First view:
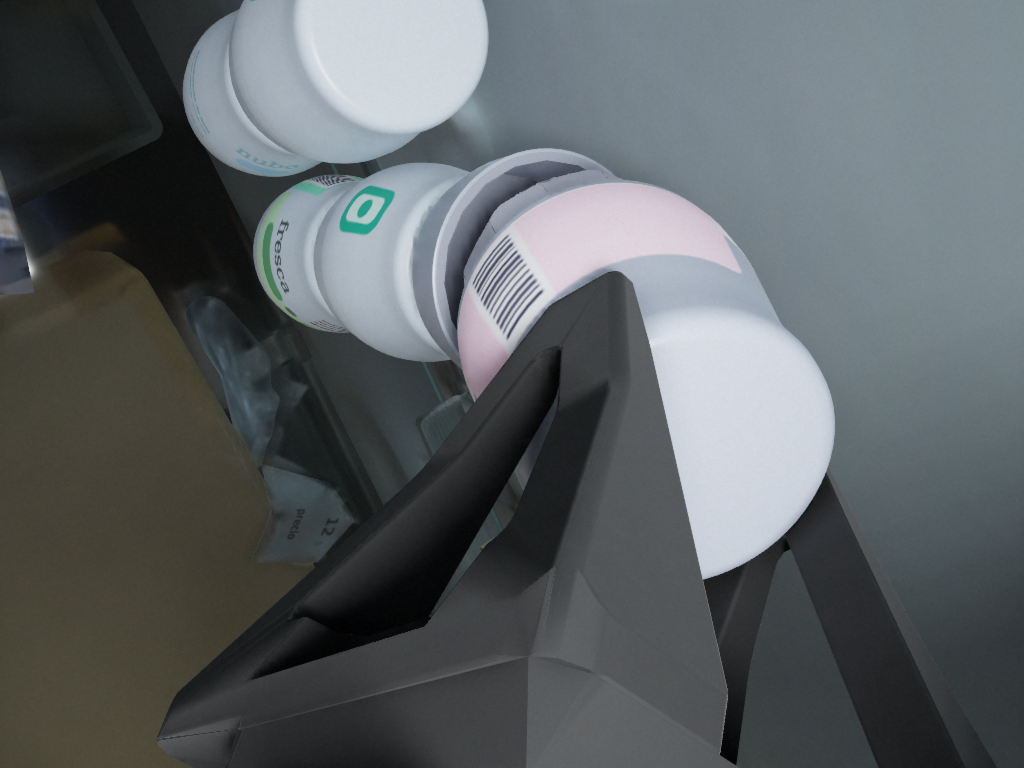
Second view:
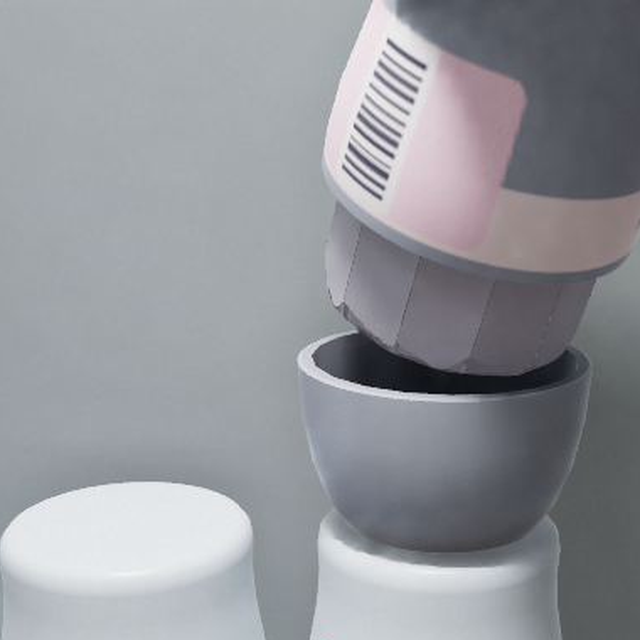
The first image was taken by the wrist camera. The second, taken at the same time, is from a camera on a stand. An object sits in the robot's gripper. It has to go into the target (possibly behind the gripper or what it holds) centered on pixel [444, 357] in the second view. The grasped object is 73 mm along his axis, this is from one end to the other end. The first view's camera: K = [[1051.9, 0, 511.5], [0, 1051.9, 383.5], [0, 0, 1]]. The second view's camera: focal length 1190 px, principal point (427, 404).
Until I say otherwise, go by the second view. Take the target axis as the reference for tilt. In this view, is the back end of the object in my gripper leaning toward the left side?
No

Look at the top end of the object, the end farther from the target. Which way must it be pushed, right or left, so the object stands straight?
Left

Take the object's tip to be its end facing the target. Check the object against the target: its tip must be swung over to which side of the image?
Right

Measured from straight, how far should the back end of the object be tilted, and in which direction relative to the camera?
20°, away from the camera
